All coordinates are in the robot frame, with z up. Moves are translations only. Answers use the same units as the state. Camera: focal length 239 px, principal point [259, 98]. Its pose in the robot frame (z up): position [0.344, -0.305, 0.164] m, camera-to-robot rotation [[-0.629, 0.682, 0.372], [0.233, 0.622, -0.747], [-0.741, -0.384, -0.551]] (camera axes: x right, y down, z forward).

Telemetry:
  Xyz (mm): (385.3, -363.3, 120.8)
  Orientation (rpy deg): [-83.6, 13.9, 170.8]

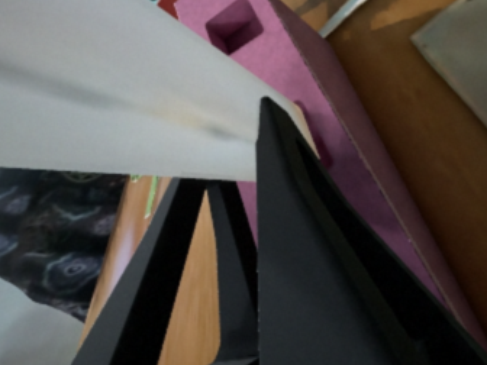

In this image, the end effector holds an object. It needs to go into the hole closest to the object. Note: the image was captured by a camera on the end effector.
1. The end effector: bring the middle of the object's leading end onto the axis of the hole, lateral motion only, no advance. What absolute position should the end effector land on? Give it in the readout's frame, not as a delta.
(385.7, -363.3, 120.9)
